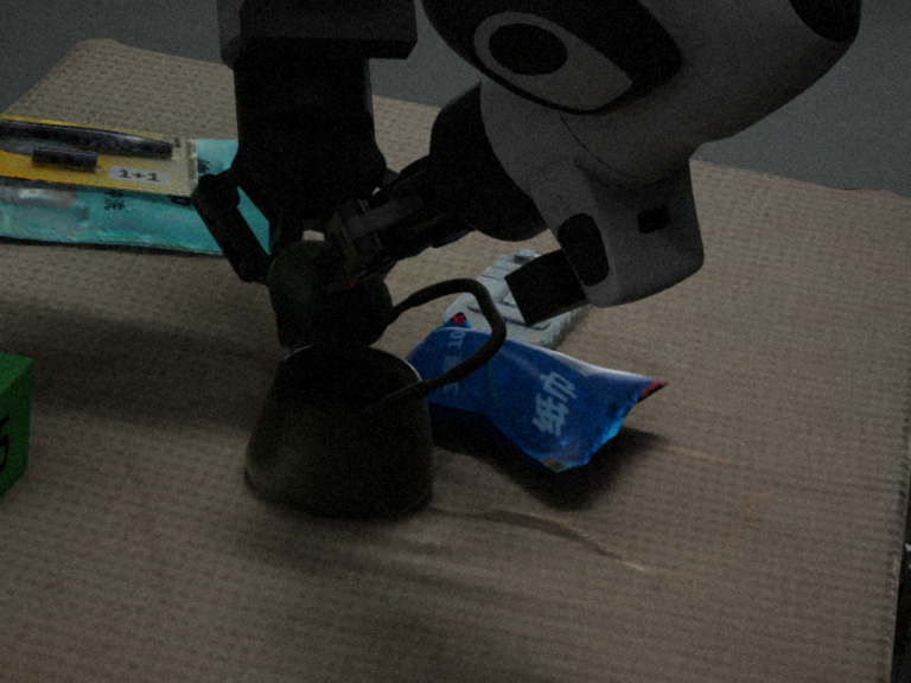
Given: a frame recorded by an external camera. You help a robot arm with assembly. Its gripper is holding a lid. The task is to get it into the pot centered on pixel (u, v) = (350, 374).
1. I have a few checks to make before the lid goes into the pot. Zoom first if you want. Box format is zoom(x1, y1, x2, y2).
zoom(100, 130, 510, 540)
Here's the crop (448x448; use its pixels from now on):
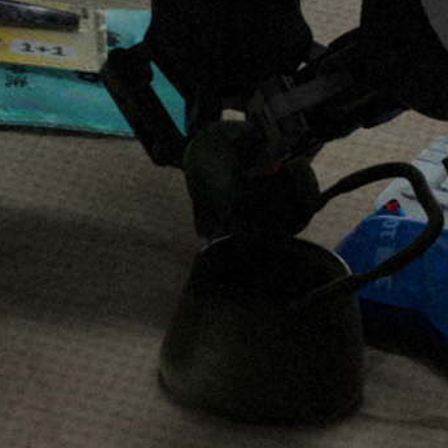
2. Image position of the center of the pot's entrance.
(273, 267)
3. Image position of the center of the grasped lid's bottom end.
(242, 194)
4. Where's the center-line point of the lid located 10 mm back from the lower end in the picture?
(250, 181)
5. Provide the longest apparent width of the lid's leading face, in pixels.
122
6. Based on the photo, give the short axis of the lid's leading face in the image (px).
81
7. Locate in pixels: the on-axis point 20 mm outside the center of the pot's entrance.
(278, 229)
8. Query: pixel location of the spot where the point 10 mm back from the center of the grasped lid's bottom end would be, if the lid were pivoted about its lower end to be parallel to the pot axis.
(244, 175)
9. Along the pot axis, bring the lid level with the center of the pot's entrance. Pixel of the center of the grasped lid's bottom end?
(232, 277)
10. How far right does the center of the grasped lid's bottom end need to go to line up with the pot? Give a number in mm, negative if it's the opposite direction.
18.6
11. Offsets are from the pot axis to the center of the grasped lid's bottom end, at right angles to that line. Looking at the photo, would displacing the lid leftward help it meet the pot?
No
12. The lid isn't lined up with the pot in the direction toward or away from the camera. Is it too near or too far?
Too near
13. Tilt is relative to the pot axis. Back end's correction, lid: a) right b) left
b
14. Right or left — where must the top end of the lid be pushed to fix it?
It must be pushed to the left.
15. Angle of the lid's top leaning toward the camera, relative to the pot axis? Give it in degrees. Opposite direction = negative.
18
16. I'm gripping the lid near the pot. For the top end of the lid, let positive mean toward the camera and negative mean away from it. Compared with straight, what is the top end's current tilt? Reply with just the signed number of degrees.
18
